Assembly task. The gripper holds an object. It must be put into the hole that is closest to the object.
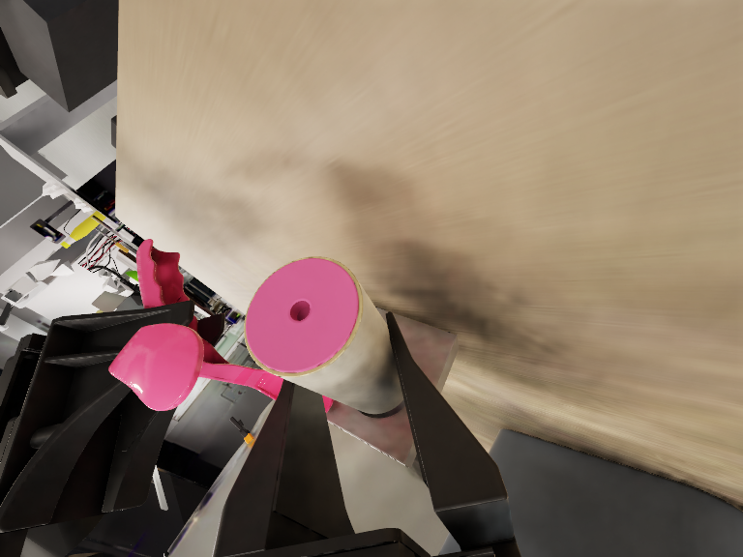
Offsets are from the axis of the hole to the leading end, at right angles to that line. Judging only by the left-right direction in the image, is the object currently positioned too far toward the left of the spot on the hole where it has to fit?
No
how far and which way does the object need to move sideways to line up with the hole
3 mm left
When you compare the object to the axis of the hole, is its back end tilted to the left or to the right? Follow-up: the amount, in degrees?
Left, 1°
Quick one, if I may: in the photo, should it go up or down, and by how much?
Up, 4 mm
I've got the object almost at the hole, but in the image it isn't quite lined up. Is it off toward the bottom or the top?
bottom
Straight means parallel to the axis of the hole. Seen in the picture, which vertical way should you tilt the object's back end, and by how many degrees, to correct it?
Up, 6°
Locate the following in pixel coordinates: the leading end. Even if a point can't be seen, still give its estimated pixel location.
(376, 374)
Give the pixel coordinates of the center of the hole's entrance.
(379, 381)
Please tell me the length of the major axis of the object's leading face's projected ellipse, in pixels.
76 px
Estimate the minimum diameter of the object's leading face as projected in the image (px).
70 px
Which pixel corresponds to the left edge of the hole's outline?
(346, 384)
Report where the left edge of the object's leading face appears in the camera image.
(341, 378)
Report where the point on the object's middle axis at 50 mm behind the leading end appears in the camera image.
(348, 351)
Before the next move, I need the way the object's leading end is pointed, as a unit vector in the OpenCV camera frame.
[0.27, 0.46, 0.85]
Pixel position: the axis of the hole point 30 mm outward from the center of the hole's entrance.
(368, 365)
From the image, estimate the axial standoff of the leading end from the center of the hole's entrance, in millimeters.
24 mm
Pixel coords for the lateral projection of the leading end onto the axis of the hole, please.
(370, 368)
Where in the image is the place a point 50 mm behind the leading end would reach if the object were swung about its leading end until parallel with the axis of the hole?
(350, 340)
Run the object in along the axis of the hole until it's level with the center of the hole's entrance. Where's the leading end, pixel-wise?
(385, 387)
